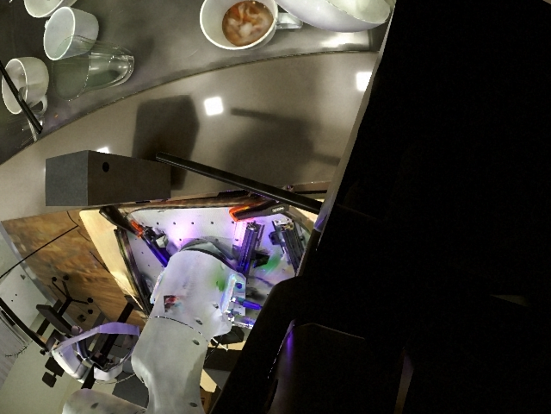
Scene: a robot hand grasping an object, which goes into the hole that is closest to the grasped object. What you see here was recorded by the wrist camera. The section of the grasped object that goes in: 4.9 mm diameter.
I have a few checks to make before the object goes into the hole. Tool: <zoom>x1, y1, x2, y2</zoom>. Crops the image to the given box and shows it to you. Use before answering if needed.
<zoom>70, 100, 210, 240</zoom>
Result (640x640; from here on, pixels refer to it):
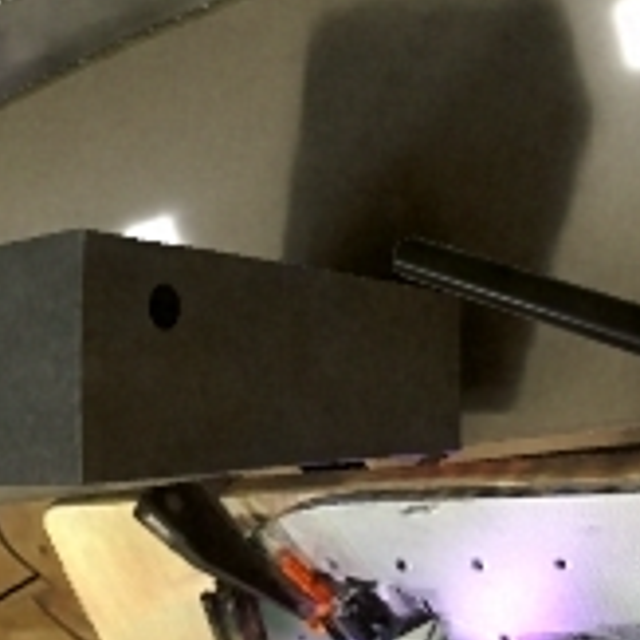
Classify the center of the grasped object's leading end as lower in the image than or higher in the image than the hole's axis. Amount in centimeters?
Higher, 0.31 cm
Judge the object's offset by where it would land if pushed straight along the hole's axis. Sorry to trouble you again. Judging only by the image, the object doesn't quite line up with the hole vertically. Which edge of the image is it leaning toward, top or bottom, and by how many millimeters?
Top, 3.1 mm
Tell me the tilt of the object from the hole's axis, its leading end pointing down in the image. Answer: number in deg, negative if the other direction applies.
-17
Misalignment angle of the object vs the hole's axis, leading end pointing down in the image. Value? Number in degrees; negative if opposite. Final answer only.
-17
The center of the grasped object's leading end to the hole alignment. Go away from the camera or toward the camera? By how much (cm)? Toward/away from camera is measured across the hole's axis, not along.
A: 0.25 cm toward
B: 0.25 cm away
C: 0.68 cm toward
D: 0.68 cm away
C
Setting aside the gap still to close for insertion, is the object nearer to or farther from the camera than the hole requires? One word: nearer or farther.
farther
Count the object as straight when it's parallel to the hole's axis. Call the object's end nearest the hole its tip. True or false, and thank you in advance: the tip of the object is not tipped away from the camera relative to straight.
False
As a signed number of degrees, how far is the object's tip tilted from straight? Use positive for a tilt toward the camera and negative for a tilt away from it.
-7°
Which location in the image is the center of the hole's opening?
(164, 307)
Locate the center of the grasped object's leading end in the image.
(401, 254)
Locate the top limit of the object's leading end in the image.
(405, 233)
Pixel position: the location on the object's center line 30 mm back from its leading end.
(626, 325)
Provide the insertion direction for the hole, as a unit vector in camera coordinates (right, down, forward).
[-1.00, 0.00, 0.10]
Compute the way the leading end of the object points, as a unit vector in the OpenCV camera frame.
[-0.94, -0.32, 0.13]
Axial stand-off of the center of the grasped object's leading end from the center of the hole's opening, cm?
3.16 cm
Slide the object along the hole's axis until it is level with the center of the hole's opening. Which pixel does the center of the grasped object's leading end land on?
(198, 276)
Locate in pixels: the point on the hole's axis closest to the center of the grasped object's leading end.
(370, 286)
